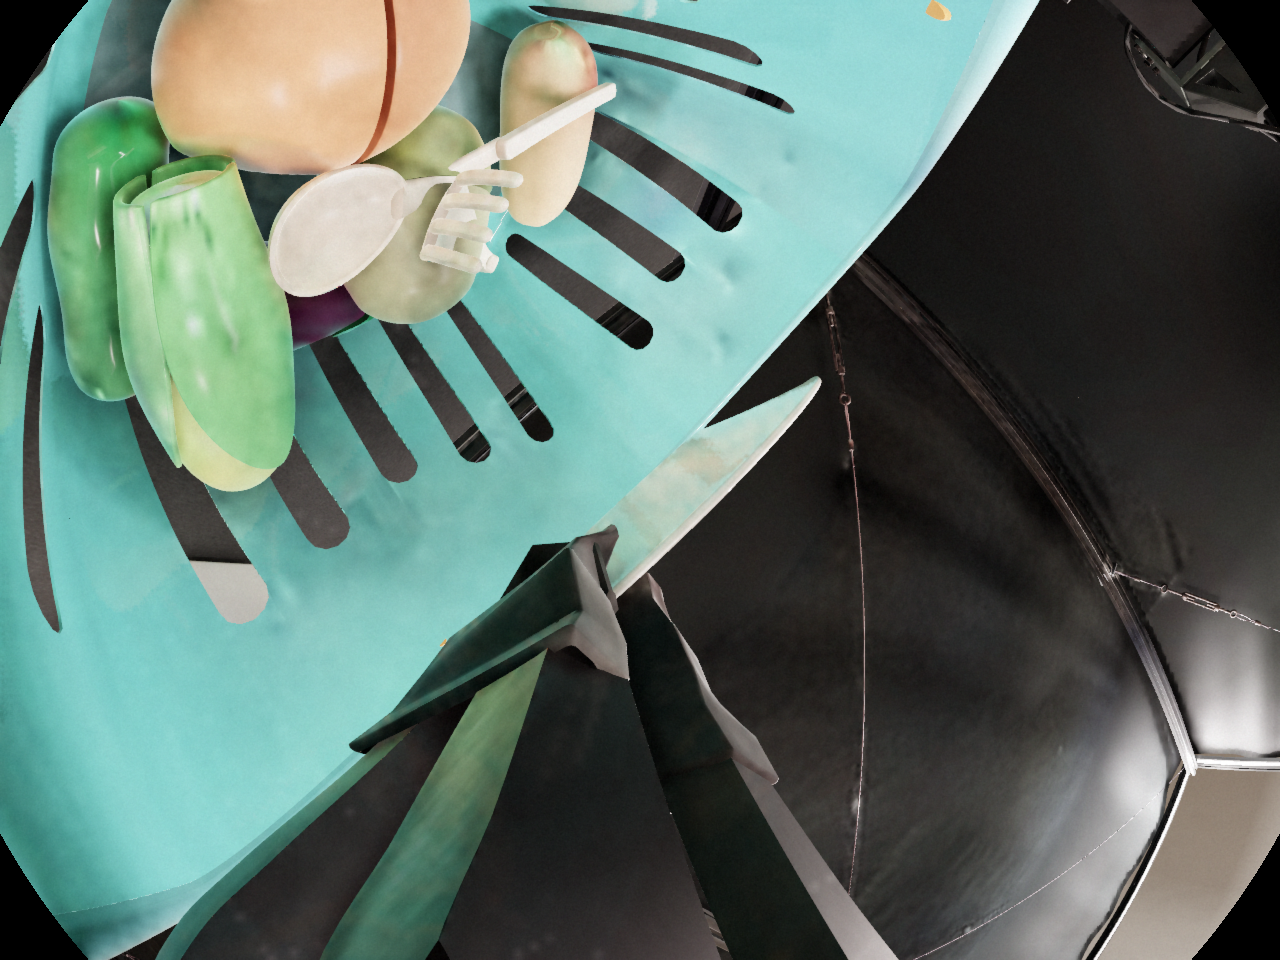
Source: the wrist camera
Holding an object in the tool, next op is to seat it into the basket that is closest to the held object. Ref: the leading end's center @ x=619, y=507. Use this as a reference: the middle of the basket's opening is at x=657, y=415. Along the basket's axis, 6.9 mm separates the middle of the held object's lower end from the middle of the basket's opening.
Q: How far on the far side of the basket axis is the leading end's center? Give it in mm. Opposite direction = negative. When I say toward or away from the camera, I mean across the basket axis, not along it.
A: +7.6
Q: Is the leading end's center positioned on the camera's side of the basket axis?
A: No
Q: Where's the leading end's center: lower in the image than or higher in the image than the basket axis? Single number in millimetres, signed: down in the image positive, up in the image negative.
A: +19.5
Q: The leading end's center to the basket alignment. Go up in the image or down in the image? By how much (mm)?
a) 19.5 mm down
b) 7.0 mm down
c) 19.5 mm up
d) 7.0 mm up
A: c
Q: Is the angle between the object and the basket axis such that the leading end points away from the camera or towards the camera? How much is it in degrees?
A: 0 degrees
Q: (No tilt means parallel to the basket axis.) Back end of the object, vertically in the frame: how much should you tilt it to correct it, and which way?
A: 3°, up
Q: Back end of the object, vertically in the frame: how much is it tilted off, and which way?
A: 3°, down
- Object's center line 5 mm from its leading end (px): x=635, y=524
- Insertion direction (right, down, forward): [-0.72, -0.69, 0.04]
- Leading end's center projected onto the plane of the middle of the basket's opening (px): x=596, y=485
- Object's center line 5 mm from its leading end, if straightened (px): x=636, y=523
